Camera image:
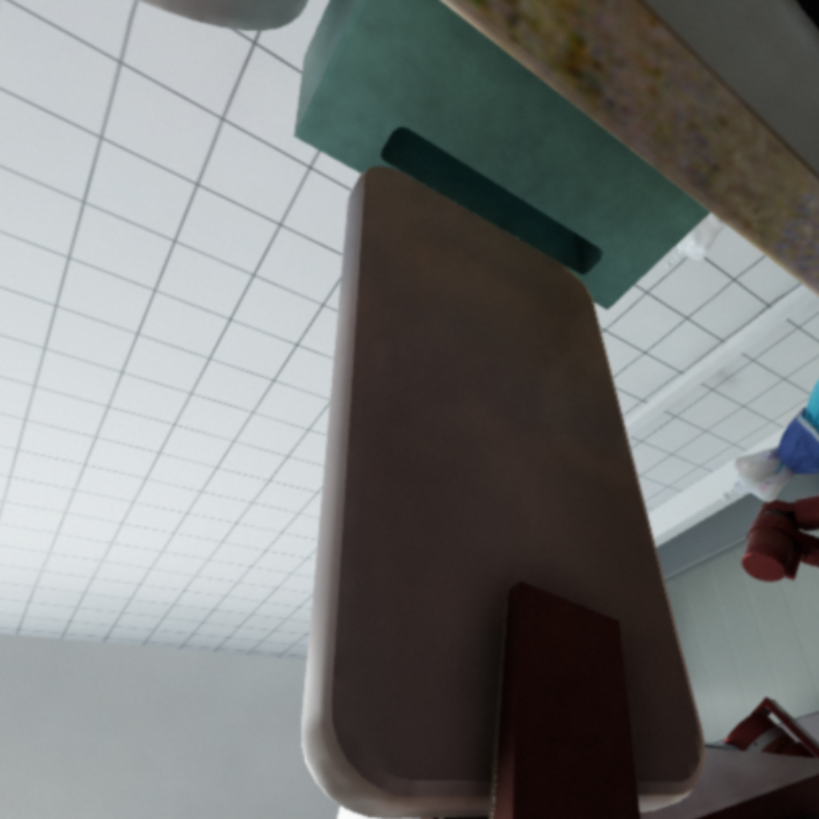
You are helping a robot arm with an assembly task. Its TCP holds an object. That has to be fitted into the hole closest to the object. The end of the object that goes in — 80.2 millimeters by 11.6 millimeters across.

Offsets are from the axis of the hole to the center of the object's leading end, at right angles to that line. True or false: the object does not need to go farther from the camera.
False
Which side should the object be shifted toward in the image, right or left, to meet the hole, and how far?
Right, 8.4 mm
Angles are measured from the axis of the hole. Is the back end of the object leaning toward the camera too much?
Yes
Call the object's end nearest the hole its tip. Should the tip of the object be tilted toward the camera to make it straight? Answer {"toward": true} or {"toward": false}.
{"toward": true}
